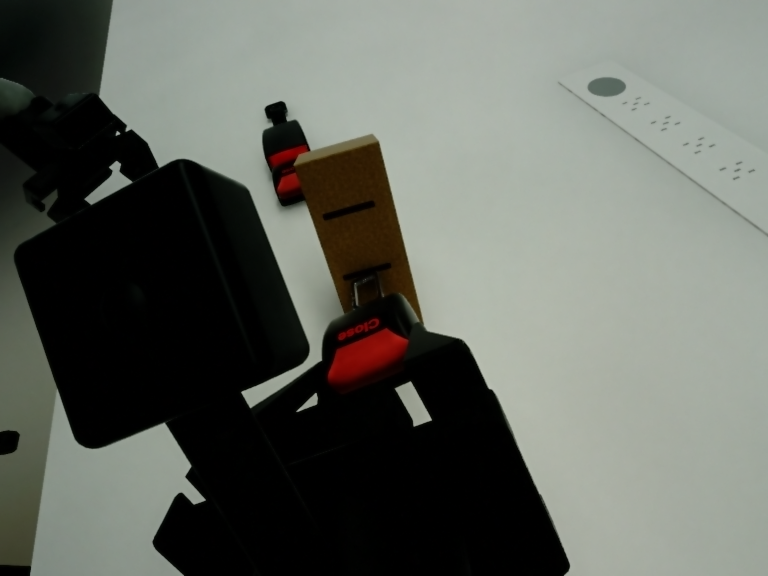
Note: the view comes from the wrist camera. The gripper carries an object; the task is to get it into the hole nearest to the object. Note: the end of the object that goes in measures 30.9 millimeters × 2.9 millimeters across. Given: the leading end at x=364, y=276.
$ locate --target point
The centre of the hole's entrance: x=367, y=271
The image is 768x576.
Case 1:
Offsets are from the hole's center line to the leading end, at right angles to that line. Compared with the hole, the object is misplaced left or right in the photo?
Left

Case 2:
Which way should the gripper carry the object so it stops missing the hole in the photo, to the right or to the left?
It should carry it to the right.

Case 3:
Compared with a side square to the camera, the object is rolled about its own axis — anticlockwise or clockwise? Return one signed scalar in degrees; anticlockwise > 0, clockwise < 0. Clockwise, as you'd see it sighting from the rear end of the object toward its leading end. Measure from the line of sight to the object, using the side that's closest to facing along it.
20

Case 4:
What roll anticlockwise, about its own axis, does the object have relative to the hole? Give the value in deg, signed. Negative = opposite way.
12

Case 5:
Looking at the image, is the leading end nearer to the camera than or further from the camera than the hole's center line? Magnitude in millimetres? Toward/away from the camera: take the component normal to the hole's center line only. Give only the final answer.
1.8 mm further

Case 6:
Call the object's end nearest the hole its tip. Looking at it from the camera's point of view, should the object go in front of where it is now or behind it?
front

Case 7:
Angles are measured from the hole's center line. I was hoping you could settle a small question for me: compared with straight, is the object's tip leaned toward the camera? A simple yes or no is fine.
Yes

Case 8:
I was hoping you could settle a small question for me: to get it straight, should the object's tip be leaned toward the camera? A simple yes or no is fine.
No
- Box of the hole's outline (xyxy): [342, 263, 391, 280]
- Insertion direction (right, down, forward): [-0.11, -0.43, 0.90]
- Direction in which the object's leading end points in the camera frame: [-0.12, -0.58, 0.80]
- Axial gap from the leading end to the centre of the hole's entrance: 2.6 mm
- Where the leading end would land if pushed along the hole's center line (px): x=364, y=274
